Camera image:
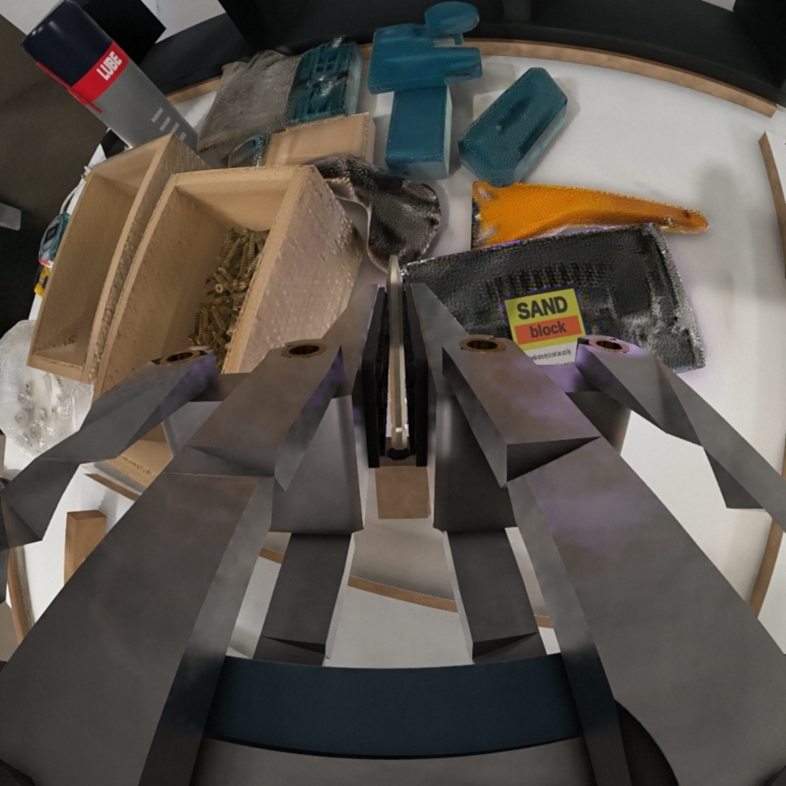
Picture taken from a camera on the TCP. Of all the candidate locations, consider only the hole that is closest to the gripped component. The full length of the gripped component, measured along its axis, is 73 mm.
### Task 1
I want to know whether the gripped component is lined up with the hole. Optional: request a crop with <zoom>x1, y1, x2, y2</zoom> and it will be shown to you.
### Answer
<zoom>360, 370, 460, 470</zoom>
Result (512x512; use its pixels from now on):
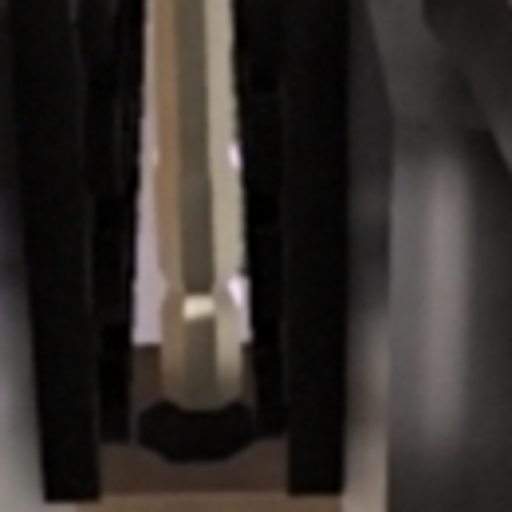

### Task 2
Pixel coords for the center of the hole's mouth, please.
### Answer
[197, 427]

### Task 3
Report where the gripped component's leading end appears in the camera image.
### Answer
[202, 384]

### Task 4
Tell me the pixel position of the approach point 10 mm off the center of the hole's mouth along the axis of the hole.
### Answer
[194, 315]

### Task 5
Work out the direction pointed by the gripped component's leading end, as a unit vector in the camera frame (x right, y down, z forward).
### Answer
[0.03, 0.86, 0.52]

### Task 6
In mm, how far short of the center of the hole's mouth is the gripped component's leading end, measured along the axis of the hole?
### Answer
2.1 mm

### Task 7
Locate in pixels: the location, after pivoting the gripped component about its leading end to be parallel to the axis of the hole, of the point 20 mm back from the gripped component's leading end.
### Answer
[195, 151]

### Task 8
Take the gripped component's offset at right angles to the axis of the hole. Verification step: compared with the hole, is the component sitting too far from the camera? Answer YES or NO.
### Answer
YES

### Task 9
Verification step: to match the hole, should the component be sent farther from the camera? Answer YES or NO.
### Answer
NO

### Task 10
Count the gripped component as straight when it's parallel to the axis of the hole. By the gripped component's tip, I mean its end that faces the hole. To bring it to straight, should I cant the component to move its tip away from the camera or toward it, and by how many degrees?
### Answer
Tip toward the camera, 5°

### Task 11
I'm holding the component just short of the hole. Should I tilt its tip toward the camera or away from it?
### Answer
Toward the camera.
